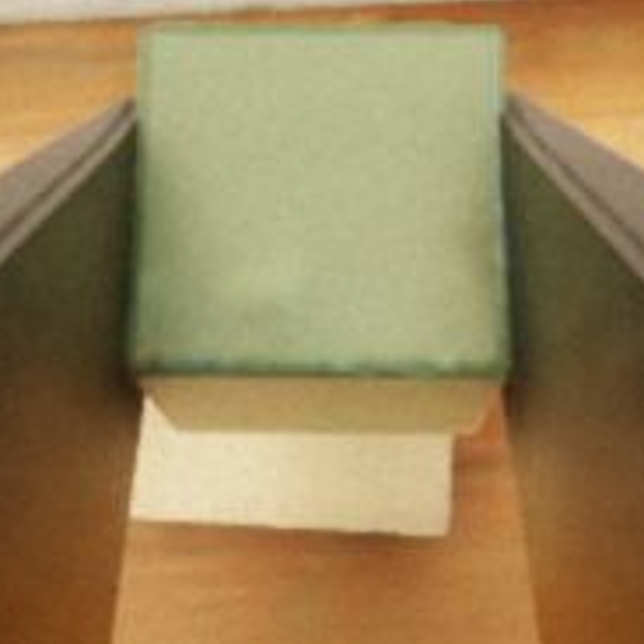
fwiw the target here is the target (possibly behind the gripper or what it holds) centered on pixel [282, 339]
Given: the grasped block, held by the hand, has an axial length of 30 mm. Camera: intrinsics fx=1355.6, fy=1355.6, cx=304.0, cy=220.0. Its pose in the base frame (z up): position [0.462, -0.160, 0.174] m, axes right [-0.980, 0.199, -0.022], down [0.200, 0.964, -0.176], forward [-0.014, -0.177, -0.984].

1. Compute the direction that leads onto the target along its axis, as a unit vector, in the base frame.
[0.00, 0.00, -1.00]
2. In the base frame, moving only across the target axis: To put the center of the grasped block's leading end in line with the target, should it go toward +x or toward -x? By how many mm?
+x, 5.8 mm
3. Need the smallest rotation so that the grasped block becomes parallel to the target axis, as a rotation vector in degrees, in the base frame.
[-7, 1, 0]
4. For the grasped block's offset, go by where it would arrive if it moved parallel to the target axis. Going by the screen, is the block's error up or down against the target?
The error is up on the screen.
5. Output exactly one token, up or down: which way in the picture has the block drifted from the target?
up
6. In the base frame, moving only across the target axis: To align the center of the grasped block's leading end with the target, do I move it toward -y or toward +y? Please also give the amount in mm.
+y, 1.2 mm
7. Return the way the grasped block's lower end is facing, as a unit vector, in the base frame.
[0.02, 0.12, -0.99]
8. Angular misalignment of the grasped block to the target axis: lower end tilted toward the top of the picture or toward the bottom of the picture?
down
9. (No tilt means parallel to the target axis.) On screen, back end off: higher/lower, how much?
Higher, 7.0°
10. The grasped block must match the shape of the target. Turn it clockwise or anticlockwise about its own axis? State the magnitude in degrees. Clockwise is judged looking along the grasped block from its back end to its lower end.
clockwise, 2.0°
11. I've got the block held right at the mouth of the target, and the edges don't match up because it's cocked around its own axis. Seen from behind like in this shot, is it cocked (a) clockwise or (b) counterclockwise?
b
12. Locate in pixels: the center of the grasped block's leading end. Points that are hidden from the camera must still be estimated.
[326, 286]
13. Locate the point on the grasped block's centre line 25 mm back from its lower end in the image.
[322, 209]
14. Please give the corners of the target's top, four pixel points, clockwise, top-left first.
[120, 153], [464, 167], [454, 535], [94, 517]
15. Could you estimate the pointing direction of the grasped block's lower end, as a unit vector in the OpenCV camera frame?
[0.03, 0.29, 0.96]
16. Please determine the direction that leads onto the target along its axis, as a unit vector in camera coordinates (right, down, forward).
[0.02, 0.18, 0.98]
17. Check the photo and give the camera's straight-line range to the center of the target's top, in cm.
16.3 cm
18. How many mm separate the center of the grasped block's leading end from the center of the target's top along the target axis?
Can't tell exactly from nearly end-on: roughly 27 to 44 mm. A side view would settle it.
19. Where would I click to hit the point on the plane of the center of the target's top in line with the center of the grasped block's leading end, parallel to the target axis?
[328, 319]
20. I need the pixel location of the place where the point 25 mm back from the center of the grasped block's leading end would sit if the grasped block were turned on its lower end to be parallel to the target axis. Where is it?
[325, 246]
